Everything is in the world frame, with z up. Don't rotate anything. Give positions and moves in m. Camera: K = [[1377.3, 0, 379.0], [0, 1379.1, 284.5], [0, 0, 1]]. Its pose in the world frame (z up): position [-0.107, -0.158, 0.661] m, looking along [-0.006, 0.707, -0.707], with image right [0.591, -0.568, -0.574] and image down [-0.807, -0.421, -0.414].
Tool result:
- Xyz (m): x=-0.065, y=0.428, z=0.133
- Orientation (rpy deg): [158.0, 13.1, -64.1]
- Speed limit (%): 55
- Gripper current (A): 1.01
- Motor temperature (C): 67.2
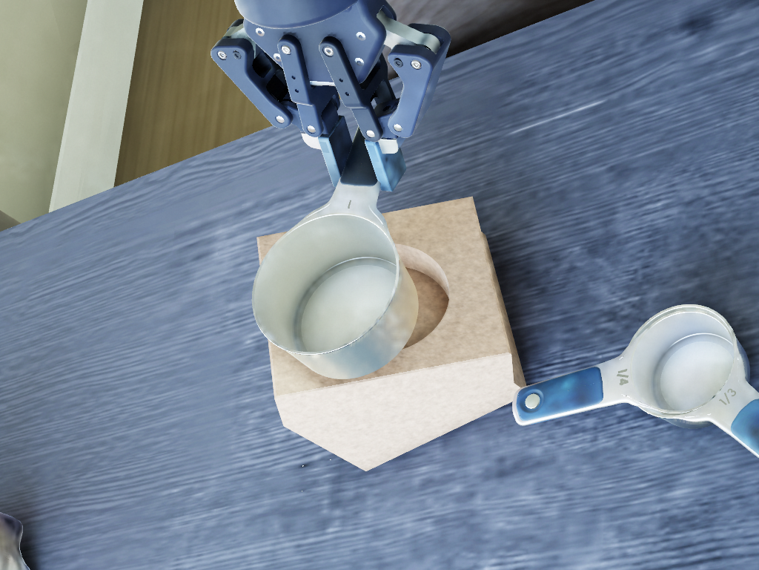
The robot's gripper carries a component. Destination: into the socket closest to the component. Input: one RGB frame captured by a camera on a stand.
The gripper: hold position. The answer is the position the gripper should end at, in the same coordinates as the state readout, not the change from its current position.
x=-0.065, y=0.428, z=0.133
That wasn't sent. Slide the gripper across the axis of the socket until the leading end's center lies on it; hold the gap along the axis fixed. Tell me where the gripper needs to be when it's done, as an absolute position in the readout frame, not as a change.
x=-0.037, y=0.446, z=0.124
